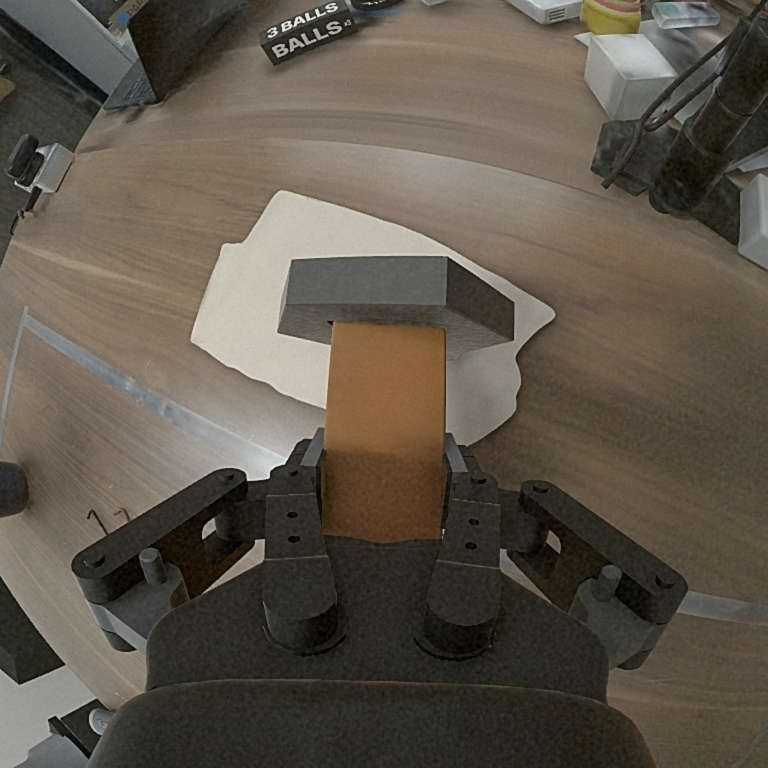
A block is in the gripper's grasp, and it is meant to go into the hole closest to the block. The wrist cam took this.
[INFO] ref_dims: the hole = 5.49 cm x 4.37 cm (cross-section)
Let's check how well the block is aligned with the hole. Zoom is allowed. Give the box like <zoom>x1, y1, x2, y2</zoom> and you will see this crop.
<zoom>220, 210, 590, 580</zoom>
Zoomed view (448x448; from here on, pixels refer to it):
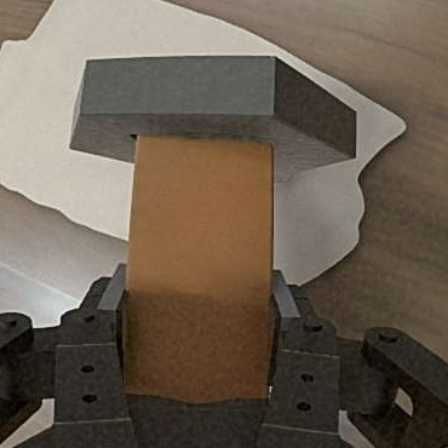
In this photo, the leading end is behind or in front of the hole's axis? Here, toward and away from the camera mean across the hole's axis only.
In front
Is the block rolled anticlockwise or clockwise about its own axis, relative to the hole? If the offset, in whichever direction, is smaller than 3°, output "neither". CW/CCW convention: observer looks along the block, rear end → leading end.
Clockwise
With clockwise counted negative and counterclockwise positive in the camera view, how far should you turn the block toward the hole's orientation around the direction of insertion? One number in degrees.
+11°
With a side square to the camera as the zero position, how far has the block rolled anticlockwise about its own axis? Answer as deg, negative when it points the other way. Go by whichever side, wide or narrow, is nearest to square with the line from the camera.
0
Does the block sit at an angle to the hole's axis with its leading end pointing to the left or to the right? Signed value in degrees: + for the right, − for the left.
0
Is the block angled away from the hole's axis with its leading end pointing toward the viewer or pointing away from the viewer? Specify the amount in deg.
Away, 9°
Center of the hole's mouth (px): (204, 152)
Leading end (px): (203, 164)
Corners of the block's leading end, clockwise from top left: (136, 131), (274, 140), (253, 189), (151, 182)
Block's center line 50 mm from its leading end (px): (193, 307)
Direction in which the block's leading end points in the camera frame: [0.07, -0.97, 0.24]
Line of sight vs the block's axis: 71°
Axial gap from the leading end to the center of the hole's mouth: 8 mm
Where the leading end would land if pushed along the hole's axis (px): (205, 142)
